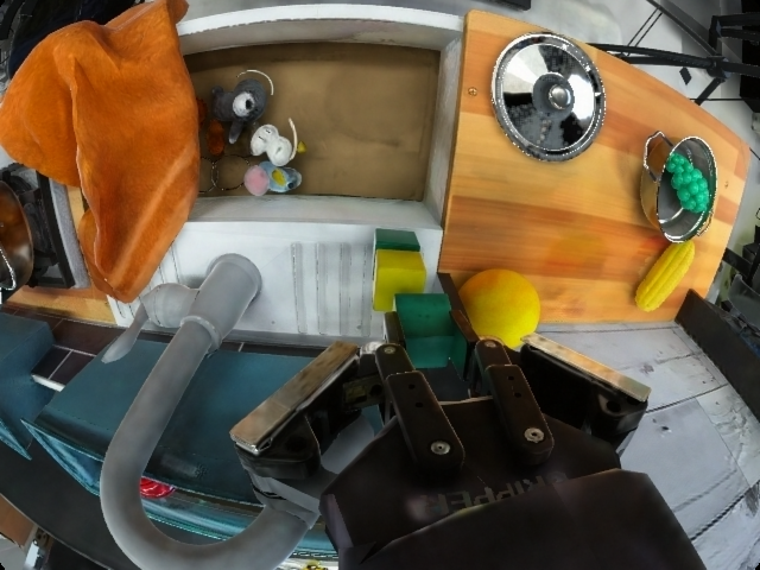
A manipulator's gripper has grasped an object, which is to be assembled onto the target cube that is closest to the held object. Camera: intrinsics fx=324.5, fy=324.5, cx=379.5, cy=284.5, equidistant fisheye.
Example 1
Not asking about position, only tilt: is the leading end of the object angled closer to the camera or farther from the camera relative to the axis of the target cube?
Closer
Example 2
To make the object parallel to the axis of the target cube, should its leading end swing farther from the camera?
Yes
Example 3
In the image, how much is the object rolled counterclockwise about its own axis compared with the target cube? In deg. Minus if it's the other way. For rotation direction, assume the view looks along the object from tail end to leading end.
+2
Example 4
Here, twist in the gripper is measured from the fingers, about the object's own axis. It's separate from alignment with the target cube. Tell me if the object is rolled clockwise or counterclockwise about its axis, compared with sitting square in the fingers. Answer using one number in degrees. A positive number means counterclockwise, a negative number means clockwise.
-2
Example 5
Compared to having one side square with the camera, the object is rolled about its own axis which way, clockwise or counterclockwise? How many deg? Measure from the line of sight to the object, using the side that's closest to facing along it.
Clockwise, 14°
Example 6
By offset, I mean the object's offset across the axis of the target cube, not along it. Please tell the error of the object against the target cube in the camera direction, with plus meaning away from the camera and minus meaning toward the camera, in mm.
+7 mm
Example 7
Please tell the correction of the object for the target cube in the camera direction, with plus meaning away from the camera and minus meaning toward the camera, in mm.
-7 mm
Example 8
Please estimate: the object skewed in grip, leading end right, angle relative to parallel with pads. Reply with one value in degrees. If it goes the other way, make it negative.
0
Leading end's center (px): x=417, y=311
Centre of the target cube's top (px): x=399, y=292
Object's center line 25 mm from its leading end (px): x=423, y=347
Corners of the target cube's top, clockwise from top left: x=376, y=269, x=427, y=272, x=419, y=314, x=373, y=312
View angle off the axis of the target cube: 32°
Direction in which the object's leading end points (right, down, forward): [-0.05, -0.69, 0.72]
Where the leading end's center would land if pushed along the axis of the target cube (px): x=415, y=299
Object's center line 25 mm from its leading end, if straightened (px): x=423, y=339
